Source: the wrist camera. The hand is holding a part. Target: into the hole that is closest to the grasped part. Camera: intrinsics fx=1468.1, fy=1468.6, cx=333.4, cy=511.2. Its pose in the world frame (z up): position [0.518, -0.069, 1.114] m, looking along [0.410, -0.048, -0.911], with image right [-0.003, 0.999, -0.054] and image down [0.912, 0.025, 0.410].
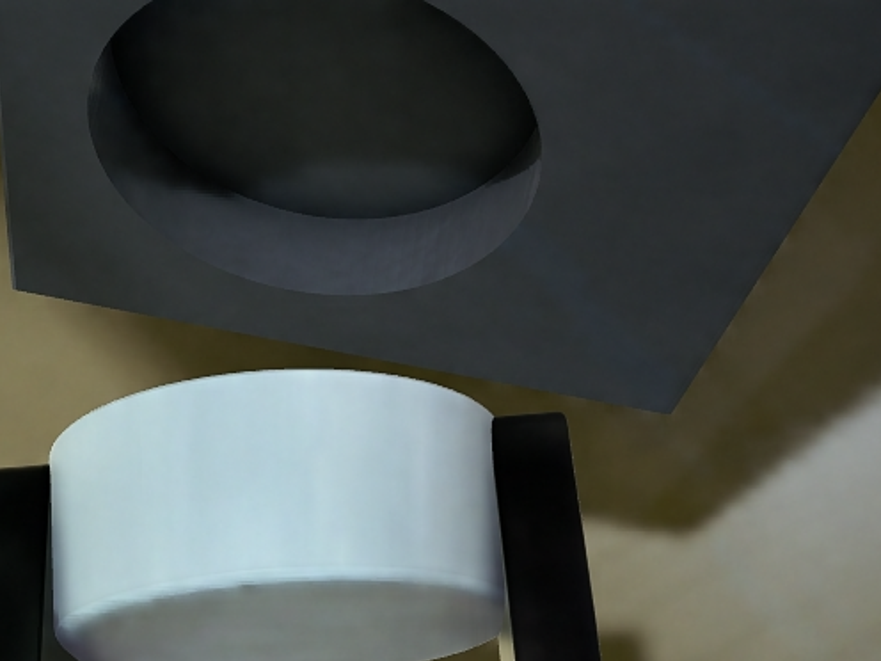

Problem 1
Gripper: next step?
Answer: Tilt the part's back end 13° left and 11° to the near side, pivoting on its leading end. Shift the part 2 mm left and 14 mm to the near side. Then slide it straight in.

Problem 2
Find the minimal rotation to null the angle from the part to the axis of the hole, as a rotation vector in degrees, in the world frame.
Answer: [8, -12, -7]

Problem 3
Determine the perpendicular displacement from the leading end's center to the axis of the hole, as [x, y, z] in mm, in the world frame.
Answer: [-11.0, 0.4, 8.1]
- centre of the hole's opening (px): (312, 153)
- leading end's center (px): (277, 455)
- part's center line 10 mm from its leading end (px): (283, 553)
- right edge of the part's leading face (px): (497, 449)
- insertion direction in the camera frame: [0.13, -0.87, 0.48]
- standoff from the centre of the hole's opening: 27 mm
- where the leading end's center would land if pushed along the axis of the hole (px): (314, 242)
